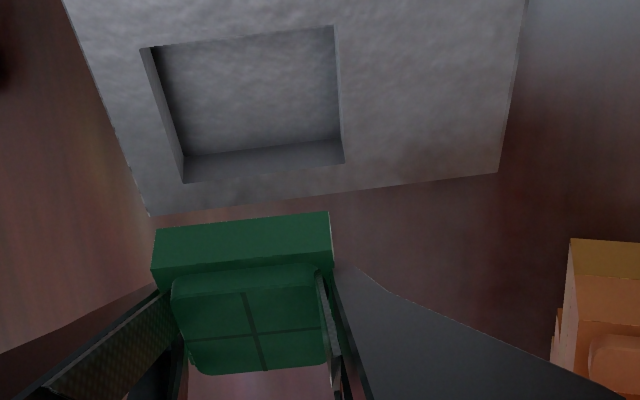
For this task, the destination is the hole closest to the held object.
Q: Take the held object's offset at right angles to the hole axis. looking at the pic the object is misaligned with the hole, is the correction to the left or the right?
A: to the right

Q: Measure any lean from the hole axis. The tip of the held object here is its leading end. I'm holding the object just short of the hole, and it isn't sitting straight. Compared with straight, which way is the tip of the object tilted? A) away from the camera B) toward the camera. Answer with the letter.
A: A

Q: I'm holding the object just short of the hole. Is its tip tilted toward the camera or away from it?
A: Away from the camera.

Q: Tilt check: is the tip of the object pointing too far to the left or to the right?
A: right

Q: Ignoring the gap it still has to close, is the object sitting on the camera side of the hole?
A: No
